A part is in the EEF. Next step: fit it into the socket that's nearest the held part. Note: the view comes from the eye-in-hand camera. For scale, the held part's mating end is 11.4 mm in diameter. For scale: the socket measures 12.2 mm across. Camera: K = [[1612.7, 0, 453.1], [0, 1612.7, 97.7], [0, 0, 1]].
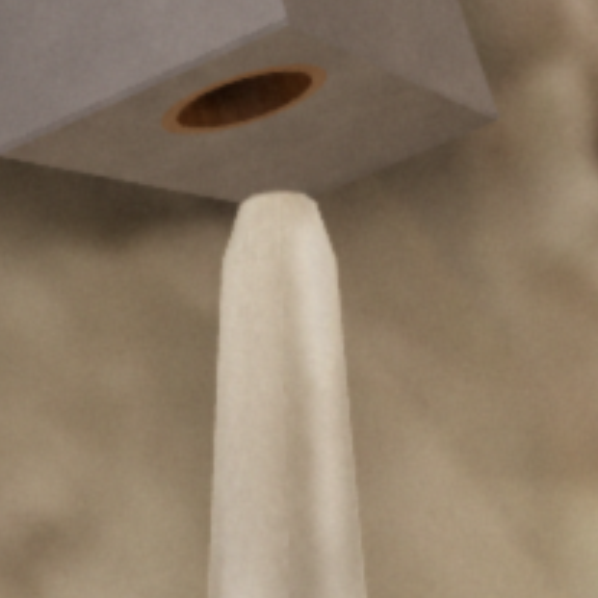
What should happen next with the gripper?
Tilt the part's tail end 16° right, pivoting on its leading end. Move the part 3.6 mm farther from the camera. Then push it straight in.
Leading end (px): [278, 197]
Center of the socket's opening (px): [244, 100]
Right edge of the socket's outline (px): [312, 79]
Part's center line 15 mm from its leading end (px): [281, 379]
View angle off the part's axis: 77°
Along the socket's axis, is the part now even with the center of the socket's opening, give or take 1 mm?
No
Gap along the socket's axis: 10.1 mm
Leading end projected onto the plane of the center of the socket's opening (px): [243, 87]
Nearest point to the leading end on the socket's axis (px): [278, 207]
